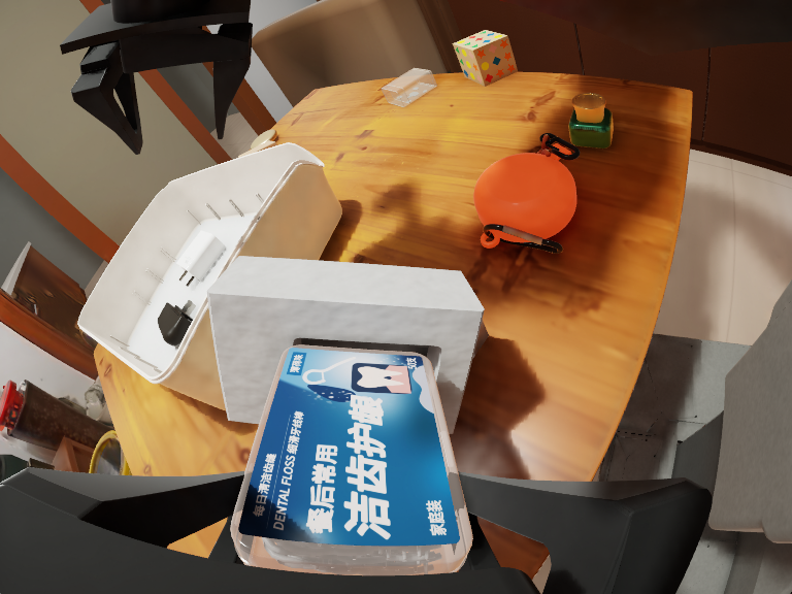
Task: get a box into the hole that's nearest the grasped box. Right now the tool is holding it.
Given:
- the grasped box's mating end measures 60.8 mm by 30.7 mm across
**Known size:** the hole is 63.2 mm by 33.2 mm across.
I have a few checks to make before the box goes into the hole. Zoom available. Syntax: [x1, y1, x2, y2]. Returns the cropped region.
[200, 254, 540, 594]
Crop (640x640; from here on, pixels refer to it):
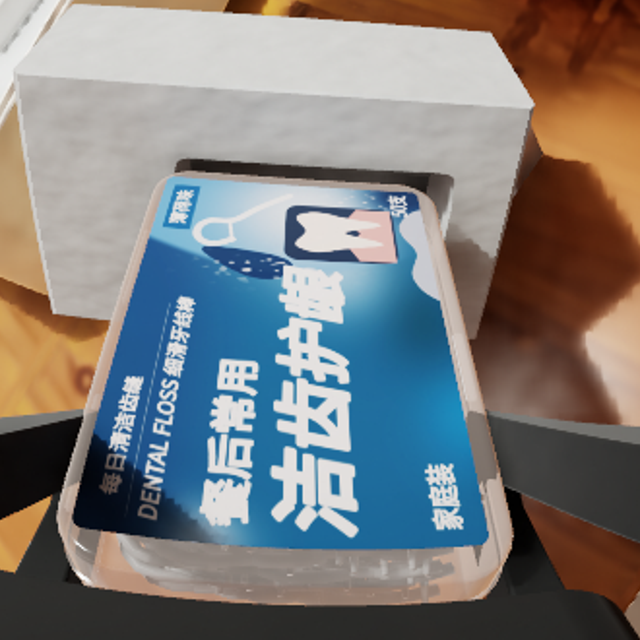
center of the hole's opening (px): [309, 228]
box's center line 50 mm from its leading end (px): [286, 405]
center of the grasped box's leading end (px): [290, 229]
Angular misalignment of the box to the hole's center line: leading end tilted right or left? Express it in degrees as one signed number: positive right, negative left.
0
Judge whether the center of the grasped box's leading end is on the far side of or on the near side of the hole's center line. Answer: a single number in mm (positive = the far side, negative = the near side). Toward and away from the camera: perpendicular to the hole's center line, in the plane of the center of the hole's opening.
-0.6
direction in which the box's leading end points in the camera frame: [-0.07, -0.43, 0.90]
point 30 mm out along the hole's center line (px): [309, 320]
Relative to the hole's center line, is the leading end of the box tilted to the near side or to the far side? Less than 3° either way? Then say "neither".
neither
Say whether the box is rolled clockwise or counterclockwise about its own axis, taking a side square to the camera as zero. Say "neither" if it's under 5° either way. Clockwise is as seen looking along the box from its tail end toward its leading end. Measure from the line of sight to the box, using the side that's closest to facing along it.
neither
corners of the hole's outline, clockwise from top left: [169, 156], [458, 173], [435, 287], [175, 274]
